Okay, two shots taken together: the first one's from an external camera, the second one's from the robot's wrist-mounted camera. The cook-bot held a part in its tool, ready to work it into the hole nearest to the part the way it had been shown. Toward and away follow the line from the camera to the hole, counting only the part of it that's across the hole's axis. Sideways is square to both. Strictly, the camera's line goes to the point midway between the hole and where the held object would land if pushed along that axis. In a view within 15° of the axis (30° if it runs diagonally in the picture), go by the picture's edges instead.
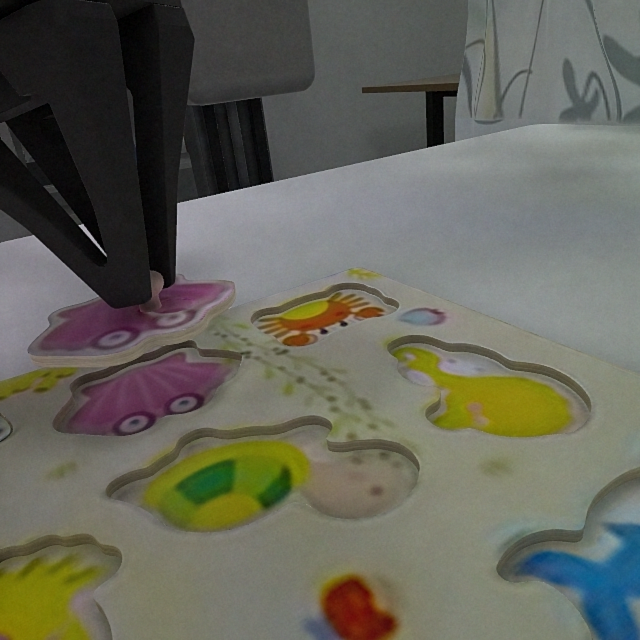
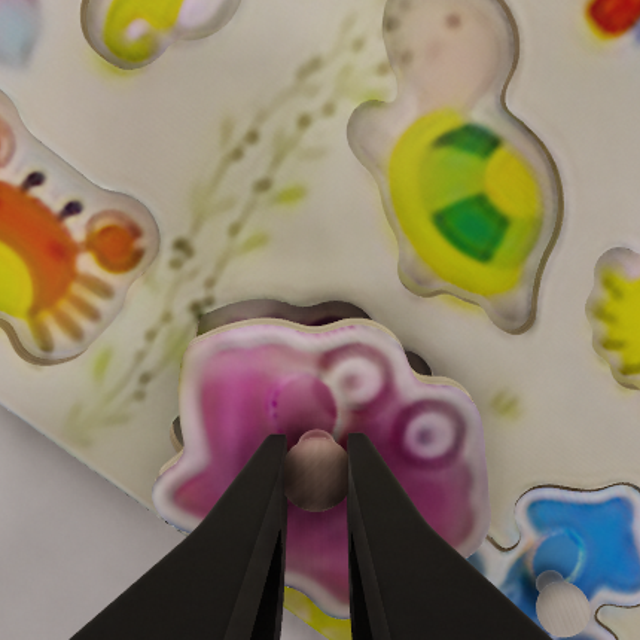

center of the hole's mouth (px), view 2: (312, 413)
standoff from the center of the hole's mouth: 27.1 mm
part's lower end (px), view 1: (140, 320)
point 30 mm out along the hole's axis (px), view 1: (129, 308)
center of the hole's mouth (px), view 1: (152, 384)
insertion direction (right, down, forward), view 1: [0.11, 0.90, 0.43]
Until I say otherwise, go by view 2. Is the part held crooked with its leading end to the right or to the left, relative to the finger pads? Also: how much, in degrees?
1° left
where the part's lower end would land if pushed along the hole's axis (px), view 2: (325, 390)
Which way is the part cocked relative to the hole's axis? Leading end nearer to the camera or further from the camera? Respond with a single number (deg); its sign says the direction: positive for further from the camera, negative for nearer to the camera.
0
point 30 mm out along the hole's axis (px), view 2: (312, 491)
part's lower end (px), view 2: (327, 454)
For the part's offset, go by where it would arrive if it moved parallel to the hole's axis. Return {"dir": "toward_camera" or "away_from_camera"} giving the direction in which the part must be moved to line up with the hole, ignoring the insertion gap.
{"dir": "away_from_camera"}
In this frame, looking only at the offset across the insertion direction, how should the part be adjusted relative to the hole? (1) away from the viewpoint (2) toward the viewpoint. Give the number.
1
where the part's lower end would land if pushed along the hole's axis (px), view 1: (160, 390)
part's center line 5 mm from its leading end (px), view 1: (136, 306)
